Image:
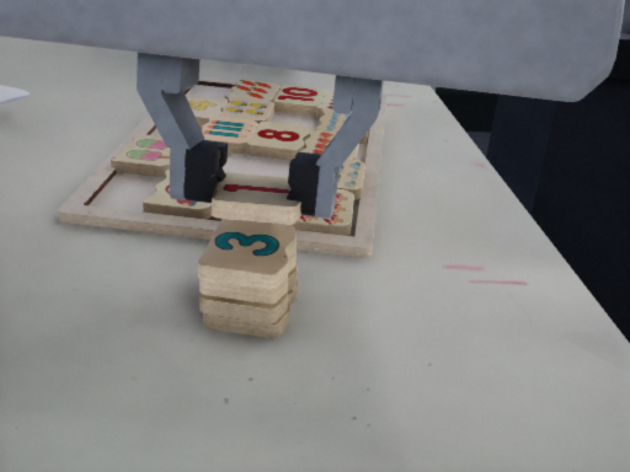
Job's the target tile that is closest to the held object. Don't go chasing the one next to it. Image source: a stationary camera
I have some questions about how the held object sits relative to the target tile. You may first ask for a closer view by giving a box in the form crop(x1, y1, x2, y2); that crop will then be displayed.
crop(160, 130, 350, 320)
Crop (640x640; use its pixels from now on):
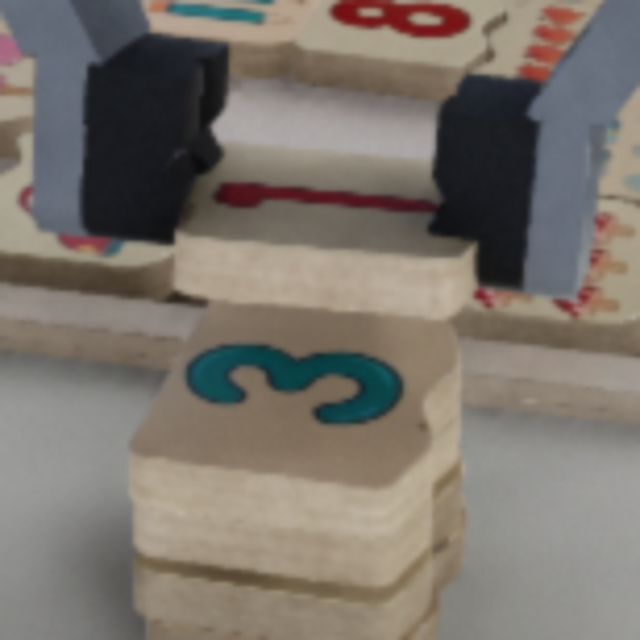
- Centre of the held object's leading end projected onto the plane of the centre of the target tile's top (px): (327,378)
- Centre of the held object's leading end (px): (331,254)

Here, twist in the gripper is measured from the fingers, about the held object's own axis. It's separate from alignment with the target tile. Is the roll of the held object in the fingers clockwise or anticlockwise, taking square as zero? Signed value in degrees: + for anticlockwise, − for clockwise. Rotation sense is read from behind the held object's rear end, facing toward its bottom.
9
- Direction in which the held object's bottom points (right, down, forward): [-0.10, 0.94, 0.32]
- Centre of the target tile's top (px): (308,384)
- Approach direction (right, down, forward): [-0.07, 0.88, 0.48]

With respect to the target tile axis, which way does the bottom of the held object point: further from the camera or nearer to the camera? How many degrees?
10° nearer

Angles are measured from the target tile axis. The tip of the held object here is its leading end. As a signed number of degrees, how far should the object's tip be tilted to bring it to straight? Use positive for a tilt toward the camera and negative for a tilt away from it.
-10°

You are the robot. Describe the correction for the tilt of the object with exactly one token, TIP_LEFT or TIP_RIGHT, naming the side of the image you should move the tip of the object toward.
TIP_RIGHT

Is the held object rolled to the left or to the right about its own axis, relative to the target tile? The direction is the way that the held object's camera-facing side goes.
Right

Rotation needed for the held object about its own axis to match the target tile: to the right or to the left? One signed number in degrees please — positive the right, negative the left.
-9

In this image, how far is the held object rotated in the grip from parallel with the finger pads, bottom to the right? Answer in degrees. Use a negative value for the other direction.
0
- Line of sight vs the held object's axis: 73°

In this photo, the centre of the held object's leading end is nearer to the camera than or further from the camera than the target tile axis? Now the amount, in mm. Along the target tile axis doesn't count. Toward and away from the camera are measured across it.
1 mm further
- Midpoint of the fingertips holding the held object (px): (315,262)
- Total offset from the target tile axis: 2 mm
